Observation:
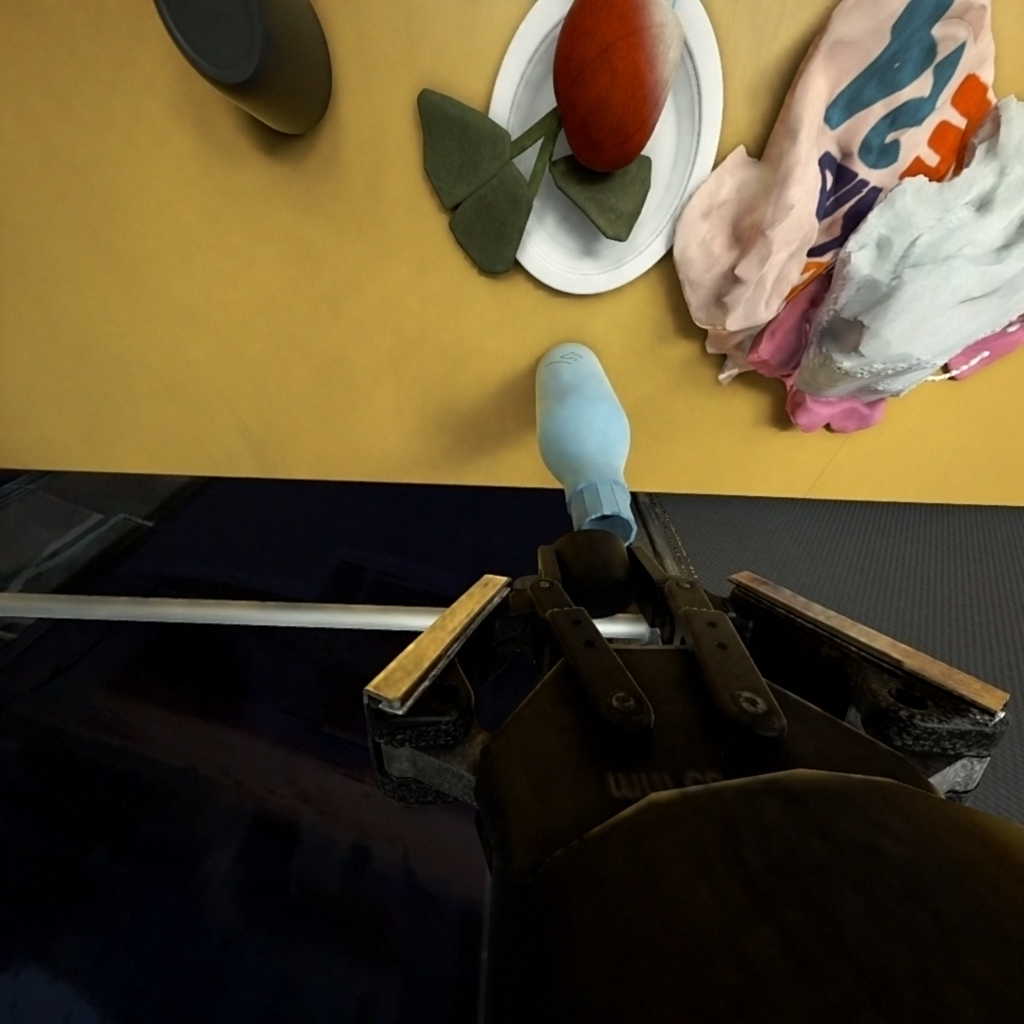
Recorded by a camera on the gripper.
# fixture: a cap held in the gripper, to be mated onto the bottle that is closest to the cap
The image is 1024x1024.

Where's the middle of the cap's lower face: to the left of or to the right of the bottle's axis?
left
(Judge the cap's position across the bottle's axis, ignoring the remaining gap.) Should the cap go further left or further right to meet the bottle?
right
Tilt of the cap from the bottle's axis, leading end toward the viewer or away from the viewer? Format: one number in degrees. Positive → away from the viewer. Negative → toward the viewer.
-4.1
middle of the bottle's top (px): x=606, y=533
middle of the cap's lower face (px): x=586, y=553
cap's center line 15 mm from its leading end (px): x=591, y=578
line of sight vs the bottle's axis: 45.8 degrees
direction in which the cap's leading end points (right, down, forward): [0.02, -0.70, 0.71]
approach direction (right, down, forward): [0.03, -0.65, 0.76]
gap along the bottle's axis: 13.0 mm
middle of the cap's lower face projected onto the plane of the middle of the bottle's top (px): x=583, y=535
